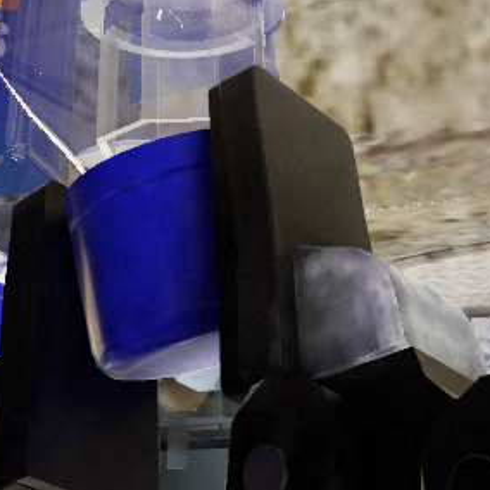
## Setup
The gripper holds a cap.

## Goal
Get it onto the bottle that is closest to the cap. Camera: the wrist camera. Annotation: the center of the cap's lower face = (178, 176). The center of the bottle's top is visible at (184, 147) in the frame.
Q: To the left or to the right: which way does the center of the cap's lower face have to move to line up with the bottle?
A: Right
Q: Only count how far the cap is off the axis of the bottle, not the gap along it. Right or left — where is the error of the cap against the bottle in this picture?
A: Left
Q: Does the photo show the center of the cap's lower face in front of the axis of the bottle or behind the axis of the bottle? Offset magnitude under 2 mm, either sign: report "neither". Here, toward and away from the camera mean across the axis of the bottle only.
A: In front
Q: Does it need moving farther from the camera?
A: Yes.
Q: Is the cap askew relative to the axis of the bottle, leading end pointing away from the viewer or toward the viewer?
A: Away
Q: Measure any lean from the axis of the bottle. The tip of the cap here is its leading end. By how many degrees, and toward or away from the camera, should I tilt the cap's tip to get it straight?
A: 2 degrees, toward the camera.
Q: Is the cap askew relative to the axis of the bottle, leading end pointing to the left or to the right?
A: Left
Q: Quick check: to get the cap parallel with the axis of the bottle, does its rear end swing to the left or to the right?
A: Left
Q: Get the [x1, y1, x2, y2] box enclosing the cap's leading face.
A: [64, 126, 289, 219]
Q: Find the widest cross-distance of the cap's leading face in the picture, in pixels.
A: 232 px
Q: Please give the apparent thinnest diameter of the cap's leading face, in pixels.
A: 75 px
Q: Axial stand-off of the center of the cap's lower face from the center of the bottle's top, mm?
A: 5.7 mm
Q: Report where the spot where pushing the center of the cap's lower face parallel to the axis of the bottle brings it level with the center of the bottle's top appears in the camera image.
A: (178, 136)
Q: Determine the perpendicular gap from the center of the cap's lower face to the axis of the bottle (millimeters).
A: 5.2 mm
